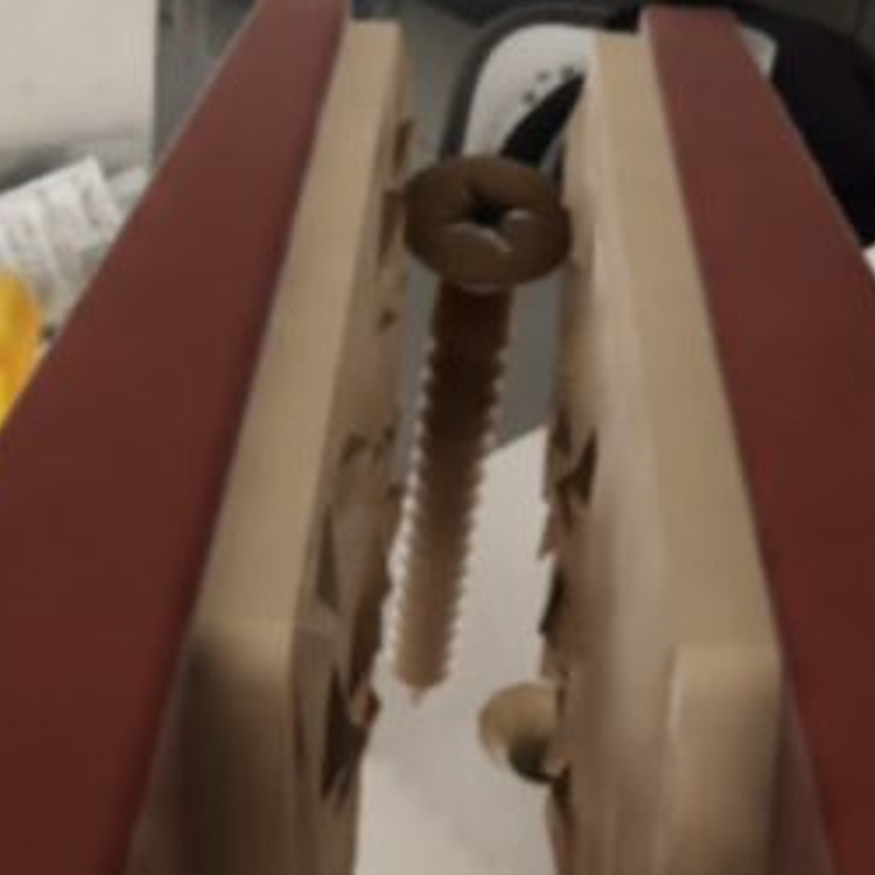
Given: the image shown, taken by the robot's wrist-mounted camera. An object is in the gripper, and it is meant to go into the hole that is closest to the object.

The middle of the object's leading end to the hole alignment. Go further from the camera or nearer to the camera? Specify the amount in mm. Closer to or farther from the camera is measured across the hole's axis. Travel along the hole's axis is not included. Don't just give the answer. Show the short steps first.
Bottom at [413, 707], hole at [544, 733]
Gap along the axis ≈ 3.7 mm
Pushed straight in, it lands at [406, 753]
Its miss has a component of 48.7 px nearer to the camera
Scale that way ≈ 13.71 px/mm
Offset = 48.7 / 13.71 = 3.6 mm
Final answer: further, 3.6 mm

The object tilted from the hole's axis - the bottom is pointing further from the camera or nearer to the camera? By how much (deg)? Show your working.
If it were straight, the object would be seen about 42° from end-on
It's seen about 31° from end-on
Its tail end leans 42 - 31 = 11° nearer to the camera, so its bottom points further from the camera
Final answer: further, 11°
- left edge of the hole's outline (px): [487, 721]
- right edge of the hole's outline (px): [601, 746]
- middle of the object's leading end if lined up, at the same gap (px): [554, 688]
